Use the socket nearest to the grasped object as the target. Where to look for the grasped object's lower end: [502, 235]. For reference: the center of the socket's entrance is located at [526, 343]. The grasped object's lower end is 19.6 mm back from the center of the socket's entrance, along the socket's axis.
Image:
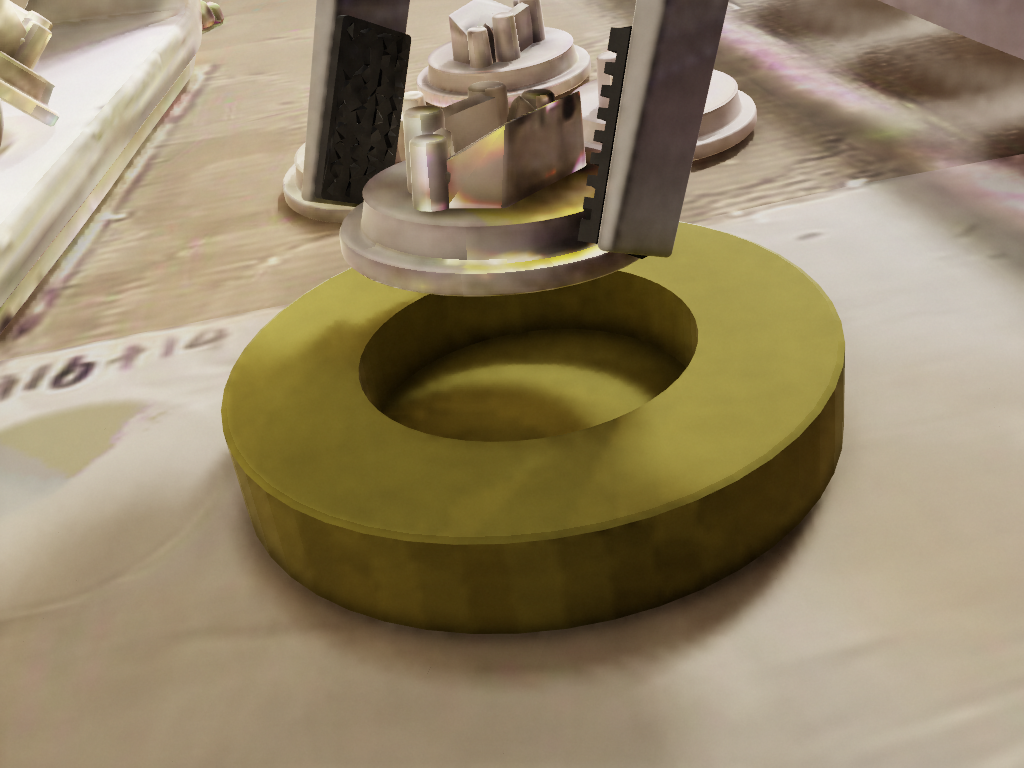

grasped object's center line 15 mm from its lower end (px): [497, 166]
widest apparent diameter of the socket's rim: 343 px
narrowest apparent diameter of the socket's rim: 171 px
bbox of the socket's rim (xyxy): [358, 265, 698, 441]
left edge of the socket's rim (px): [358, 368]
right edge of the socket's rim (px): [695, 318]
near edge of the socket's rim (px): [540, 438]
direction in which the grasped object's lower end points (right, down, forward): [0.07, 0.89, 0.45]
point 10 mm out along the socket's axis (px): [520, 301]
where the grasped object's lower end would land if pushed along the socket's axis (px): [514, 316]
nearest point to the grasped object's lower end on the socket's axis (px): [514, 259]
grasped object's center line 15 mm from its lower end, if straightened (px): [492, 168]
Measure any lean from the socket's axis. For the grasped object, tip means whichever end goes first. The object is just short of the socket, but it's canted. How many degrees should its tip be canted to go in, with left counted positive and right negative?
-4°
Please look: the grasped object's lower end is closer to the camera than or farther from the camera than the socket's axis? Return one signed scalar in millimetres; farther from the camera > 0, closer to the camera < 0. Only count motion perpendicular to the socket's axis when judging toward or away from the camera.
12.5
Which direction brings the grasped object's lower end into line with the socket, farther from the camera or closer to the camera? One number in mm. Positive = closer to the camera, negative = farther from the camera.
12.5
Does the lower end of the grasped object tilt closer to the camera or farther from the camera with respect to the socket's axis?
closer
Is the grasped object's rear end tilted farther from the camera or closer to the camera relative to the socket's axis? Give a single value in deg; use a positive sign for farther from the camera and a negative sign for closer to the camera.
5
